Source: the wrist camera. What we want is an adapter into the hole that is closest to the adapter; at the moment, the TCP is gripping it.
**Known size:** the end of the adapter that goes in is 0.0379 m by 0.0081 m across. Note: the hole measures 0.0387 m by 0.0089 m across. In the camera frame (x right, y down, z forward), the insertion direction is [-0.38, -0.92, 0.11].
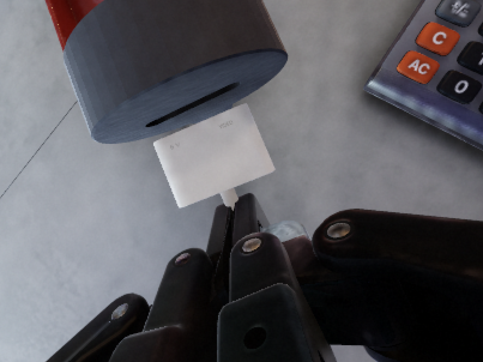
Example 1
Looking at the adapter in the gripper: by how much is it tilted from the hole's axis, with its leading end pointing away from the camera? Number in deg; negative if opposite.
-2
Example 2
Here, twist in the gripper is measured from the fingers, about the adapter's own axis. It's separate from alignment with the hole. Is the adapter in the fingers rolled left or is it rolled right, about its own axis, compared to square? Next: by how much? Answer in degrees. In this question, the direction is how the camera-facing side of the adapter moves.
8 degrees right
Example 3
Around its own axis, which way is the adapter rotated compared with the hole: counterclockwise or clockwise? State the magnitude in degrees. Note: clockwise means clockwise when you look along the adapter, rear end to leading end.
7 degrees clockwise
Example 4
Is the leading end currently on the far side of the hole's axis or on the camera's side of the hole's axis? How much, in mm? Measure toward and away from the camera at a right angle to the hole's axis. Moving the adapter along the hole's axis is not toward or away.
2 mm to the far side
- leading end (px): [199, 123]
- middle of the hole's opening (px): [191, 105]
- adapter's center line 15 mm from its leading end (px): [214, 161]
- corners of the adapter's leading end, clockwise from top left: [151, 142], [246, 101], [245, 105], [156, 143]
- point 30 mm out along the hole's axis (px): [223, 182]
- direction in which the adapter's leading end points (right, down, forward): [-0.38, -0.92, 0.08]
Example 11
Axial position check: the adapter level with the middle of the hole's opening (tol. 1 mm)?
no
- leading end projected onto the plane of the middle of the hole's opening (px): [192, 107]
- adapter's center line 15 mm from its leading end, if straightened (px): [214, 161]
